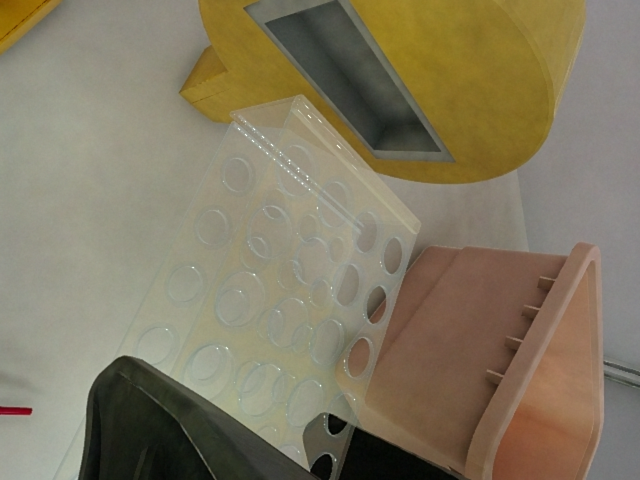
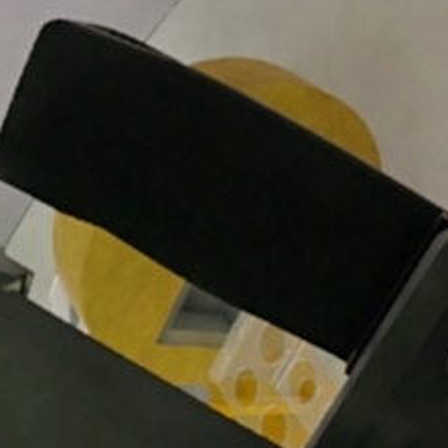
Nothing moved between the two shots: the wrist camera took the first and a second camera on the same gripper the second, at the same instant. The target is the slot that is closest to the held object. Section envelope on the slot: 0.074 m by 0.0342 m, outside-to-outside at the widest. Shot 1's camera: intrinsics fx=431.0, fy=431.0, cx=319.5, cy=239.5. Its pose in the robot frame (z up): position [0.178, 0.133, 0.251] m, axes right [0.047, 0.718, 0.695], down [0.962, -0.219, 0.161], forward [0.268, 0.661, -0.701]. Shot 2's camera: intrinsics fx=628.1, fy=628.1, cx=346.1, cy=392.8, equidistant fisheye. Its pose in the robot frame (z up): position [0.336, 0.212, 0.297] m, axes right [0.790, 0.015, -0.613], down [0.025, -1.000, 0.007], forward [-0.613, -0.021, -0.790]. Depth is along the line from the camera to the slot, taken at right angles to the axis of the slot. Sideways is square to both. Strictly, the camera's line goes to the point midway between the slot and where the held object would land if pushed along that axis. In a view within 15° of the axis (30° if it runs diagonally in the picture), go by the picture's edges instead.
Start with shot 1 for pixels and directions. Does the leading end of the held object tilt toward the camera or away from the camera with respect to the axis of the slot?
away
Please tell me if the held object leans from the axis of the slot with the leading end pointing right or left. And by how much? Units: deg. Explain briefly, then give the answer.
Leading end at [334, 171]
50 mm back along its center line: [280, 305]
If it were straight, that would be at [272, 302]
The difference has a component of 8.7 px right
At about 3.12 px/mm, that's 8.7 / 3.12 = 2.8 mm
Its tail end leans asin(2.8 / 50) = 3° that way, so its leading end points left
Answer: left, 3°
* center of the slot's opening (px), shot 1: [360, 92]
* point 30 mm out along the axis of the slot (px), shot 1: [326, 162]
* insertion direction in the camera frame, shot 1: [0.41, -0.89, 0.21]
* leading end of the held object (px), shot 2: [293, 292]
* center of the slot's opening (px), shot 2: [247, 251]
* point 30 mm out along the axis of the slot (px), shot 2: [293, 297]
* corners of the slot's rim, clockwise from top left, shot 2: [262, 150], [327, 176], [236, 334], [169, 329]
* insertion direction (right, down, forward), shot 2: [-0.61, -0.65, 0.46]
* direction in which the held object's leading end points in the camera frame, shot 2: [-0.54, -0.65, 0.53]
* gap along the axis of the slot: 31.6 mm
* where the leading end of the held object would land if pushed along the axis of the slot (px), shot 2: [245, 243]
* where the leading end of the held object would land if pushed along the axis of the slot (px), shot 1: [370, 97]
